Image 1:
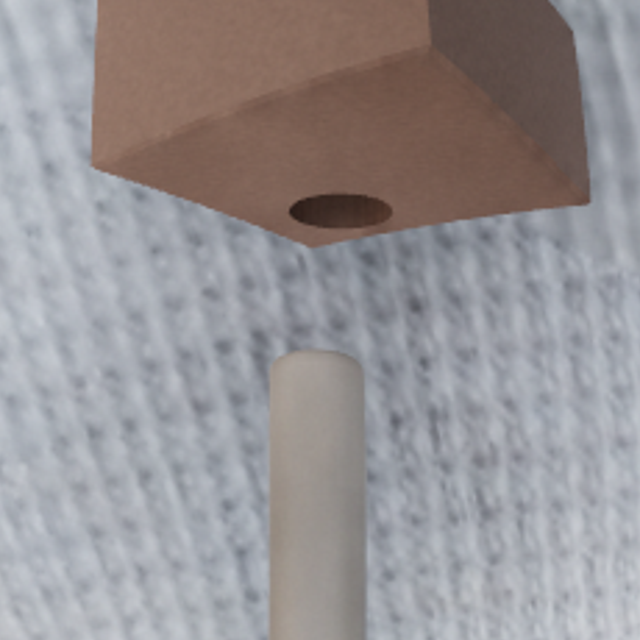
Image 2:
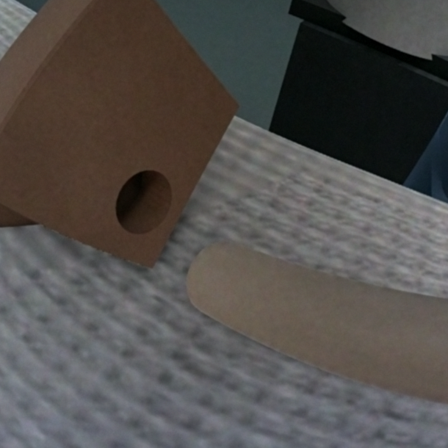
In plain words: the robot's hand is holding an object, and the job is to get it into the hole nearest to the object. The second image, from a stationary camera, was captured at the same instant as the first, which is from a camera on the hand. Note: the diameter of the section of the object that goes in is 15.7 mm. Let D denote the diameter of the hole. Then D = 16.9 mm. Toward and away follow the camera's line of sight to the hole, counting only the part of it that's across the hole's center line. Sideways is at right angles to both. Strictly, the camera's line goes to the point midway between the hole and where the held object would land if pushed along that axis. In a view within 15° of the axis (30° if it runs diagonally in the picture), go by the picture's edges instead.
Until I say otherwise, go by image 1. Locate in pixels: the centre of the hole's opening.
(341, 212)
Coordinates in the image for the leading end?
(316, 360)
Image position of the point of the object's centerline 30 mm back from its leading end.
(317, 536)
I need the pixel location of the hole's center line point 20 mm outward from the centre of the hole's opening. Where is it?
(343, 324)
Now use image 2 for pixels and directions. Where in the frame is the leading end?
(211, 273)
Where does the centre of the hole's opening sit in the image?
(145, 203)
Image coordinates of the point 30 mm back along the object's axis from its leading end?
(354, 329)
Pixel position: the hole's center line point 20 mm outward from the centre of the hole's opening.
(203, 237)
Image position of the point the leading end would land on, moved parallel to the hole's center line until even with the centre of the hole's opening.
(136, 224)
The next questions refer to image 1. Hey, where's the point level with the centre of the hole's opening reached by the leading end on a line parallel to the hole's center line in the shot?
(314, 219)
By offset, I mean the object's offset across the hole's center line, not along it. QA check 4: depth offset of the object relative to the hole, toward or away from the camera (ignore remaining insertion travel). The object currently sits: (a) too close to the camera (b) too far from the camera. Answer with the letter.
b
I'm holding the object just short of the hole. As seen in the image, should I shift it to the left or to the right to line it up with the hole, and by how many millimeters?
To the right, 4.4 mm
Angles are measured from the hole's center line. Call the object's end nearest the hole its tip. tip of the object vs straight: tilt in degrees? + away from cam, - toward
+8°
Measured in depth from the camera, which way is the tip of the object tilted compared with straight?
Away from the camera
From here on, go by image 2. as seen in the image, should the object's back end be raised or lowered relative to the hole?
it should be lowered.
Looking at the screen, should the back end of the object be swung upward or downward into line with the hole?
downward
